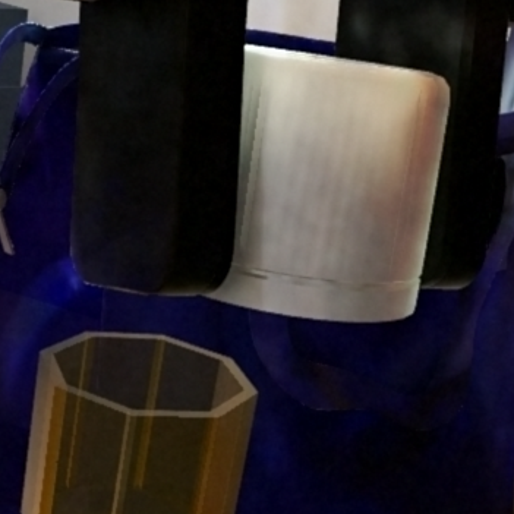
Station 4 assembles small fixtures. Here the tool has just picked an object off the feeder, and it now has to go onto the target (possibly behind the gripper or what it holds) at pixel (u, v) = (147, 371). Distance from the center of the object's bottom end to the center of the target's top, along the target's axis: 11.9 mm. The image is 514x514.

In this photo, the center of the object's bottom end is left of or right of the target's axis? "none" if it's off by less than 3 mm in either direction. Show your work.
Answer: Leading end at (278, 283), target at (147, 371)
Gap along the axis ≈ 11.9 mm
Pushed straight on, it lands at (260, 378)
Its miss has a component of 112.3 px right
Scale that way ≈ 8.68 px/mm
Offset = 112.3 / 8.68 = 12.9 mm
Answer: right
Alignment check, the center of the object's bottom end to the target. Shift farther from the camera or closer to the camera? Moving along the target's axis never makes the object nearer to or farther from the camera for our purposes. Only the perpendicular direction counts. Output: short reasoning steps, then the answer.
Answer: Leading end at (278, 283), target at (147, 371)
Gap along the axis ≈ 11.9 mm
Pushed straight on, it lands at (260, 378)
Its miss has a component of 12.1 px farther from the camera
Scale that way ≈ 3.23 px/mm
Offset = 12.1 / 3.23 = 3.7 mm
Answer: closer
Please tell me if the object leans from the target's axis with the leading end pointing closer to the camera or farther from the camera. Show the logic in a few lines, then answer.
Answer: Leading end at (278, 283)
20 mm back along its center line: (310, 104)
If it were straight, that would be at (313, 106)
The difference has a component of 2.7 px farther from the camera
At about 1.44 px/mm, that's 2.7 / 1.44 = 1.9 mm
Its top leans asin(1.9 / 20) = 5° that way, so its leading end points closer to the camera
Answer: closer
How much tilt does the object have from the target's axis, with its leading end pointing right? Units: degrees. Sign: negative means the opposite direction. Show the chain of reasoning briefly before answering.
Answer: Leading end at (278, 283)
20 mm back along its center line: (310, 104)
If it were straight, that would be at (313, 106)
The difference has a component of 2.0 px left
At about 9.37 px/mm, that's 2.0 / 9.37 = 0.2 mm
Its top leans asin(0.2 / 20) = 1° that way, so its leading end points right
Answer: 1
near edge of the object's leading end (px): (280, 314)
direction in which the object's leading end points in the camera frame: [-0.14, 0.95, 0.28]
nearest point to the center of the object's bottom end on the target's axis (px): (162, 273)
